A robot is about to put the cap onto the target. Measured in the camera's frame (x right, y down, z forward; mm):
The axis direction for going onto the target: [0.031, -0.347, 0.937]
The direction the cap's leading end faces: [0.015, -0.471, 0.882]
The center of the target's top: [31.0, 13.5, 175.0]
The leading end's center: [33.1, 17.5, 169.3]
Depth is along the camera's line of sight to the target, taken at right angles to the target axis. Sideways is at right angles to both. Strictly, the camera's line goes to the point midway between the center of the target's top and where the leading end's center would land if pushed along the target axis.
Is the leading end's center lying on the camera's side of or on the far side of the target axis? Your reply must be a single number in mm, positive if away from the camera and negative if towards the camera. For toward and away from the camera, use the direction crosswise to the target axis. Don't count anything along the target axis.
2
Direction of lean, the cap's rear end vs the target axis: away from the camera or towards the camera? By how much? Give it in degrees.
8° away
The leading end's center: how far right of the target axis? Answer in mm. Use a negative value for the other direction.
2
